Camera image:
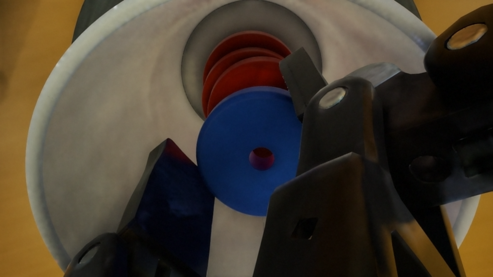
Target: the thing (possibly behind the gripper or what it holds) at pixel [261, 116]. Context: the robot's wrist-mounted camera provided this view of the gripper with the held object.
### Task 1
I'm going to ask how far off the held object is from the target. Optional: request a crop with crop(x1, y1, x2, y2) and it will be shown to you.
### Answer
crop(160, 0, 380, 220)
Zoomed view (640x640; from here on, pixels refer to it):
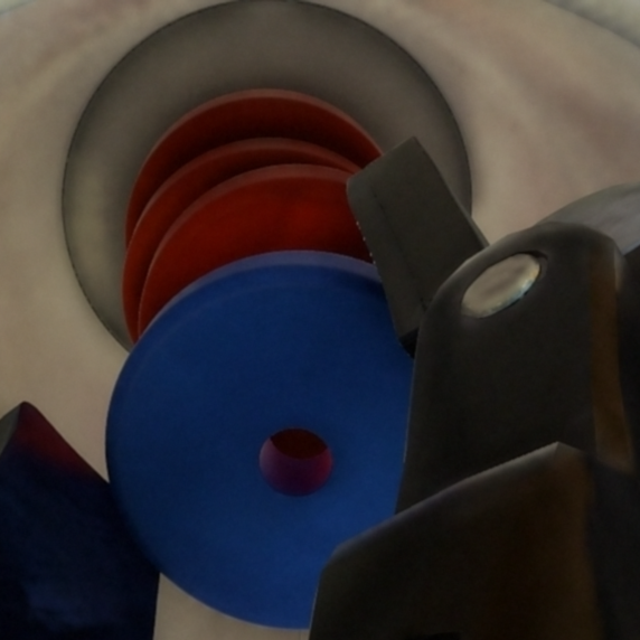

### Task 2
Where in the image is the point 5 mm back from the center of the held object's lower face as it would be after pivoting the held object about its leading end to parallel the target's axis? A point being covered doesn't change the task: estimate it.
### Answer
(302, 448)

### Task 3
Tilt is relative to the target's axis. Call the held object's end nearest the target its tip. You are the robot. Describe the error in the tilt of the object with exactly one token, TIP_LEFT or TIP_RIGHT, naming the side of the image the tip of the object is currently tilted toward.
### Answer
TIP_RIGHT

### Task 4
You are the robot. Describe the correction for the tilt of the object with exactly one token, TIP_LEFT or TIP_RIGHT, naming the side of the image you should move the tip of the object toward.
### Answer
TIP_LEFT

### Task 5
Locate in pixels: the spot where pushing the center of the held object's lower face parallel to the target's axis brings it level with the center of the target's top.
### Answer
(296, 356)

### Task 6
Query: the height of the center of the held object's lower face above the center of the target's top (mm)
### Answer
19.4 mm

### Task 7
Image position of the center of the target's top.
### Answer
(296, 338)

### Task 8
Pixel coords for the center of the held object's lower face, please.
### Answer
(301, 427)

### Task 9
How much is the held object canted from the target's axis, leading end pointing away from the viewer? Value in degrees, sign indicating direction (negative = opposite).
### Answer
6

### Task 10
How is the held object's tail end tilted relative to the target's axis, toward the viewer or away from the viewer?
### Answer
toward

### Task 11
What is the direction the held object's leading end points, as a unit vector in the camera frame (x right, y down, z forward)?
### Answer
[0.10, -0.32, 0.94]

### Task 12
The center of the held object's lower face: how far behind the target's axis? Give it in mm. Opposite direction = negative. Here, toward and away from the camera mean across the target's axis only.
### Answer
2.2

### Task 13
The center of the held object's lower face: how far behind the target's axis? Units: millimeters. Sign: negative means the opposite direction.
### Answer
2.2
